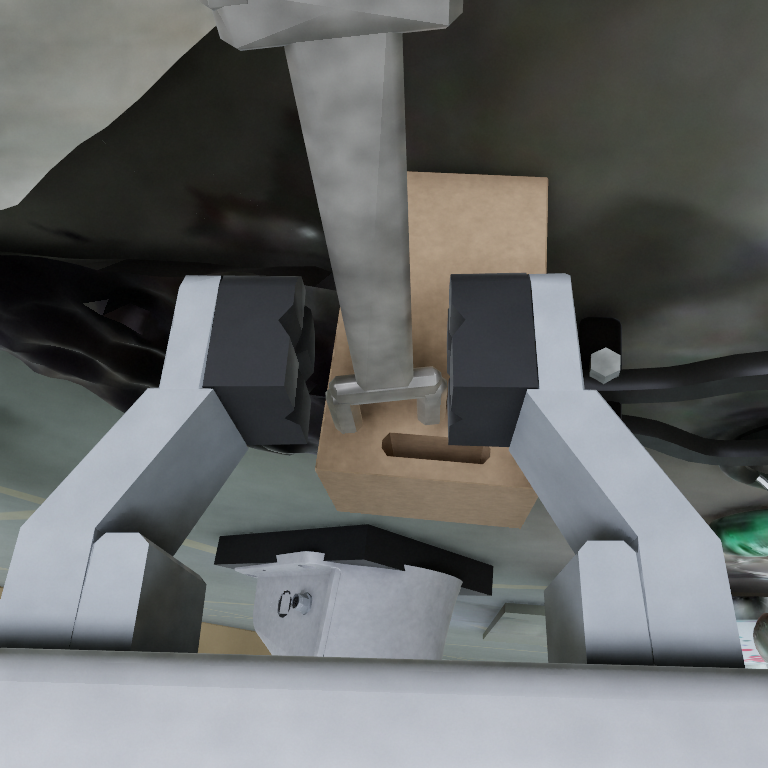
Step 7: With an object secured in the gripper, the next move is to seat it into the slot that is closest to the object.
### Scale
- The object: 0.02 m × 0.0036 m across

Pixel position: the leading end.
(390, 421)
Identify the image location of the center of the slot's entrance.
(435, 448)
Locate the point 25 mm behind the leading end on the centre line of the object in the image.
(382, 362)
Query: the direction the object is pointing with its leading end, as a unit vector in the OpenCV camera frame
[0.05, 0.41, 0.91]
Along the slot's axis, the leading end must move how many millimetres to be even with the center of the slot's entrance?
11.3 mm
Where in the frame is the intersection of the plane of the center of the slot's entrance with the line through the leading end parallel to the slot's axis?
(393, 441)
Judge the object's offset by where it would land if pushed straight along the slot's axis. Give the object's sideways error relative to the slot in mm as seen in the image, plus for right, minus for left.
-8.2 mm
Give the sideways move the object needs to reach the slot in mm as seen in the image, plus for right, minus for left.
+8.2 mm
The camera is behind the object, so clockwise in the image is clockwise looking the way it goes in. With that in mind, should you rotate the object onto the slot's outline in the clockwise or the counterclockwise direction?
Rotate it in the clockwise direction.
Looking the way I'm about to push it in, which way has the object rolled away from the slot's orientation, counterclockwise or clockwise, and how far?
Counterclockwise, 11°.
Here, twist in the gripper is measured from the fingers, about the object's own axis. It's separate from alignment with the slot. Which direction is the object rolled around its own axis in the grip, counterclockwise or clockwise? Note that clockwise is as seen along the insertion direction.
Counterclockwise
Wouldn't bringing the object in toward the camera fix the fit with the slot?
Yes
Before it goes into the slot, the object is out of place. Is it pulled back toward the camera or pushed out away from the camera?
Pushed out
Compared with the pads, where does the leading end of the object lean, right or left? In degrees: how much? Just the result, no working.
0°
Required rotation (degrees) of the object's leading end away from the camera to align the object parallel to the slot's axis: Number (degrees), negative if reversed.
1
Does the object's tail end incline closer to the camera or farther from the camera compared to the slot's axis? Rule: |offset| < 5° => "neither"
neither
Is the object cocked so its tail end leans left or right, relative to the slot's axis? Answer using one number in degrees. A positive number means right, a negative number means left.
1
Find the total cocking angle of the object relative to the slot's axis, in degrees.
1
